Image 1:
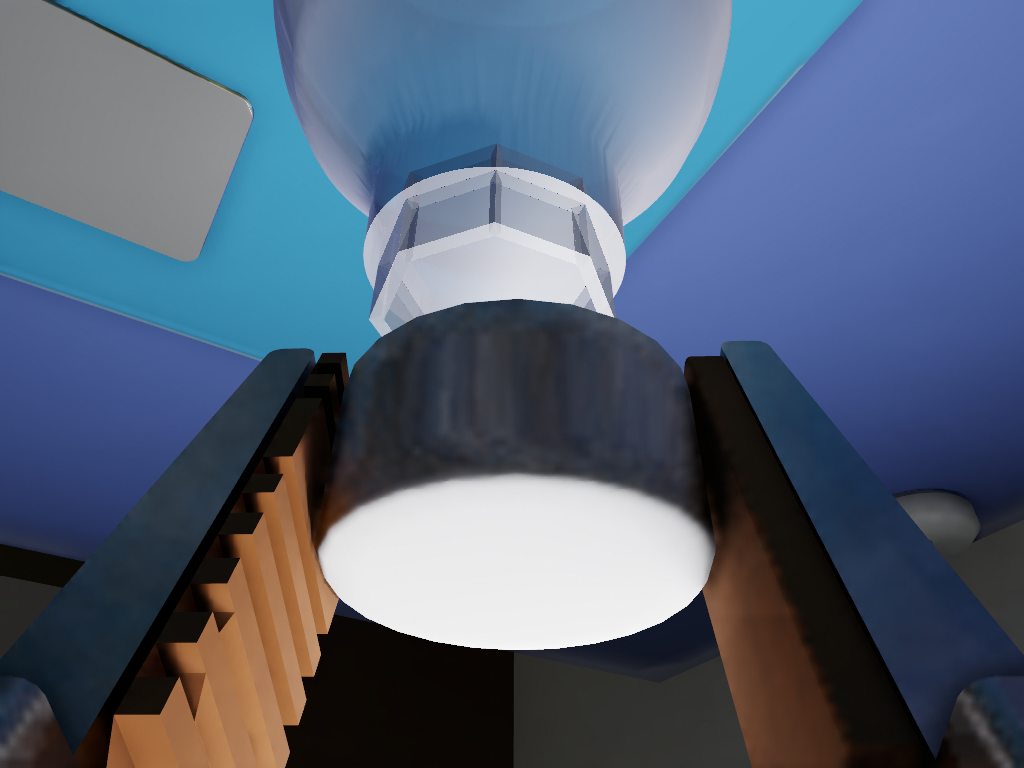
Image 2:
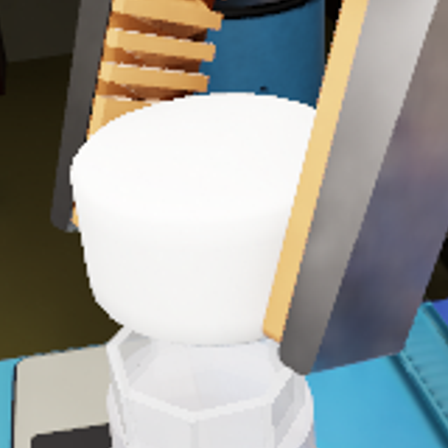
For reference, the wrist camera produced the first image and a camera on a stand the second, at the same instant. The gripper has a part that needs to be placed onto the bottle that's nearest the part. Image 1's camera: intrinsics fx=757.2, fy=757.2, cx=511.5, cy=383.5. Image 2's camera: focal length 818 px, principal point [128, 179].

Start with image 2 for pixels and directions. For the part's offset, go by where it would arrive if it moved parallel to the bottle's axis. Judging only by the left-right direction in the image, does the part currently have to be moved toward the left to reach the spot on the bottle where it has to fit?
Yes
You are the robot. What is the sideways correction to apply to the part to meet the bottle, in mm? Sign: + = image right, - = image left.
-2.7 mm
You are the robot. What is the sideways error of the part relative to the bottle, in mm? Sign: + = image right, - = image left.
+2.7 mm
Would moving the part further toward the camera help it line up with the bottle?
No
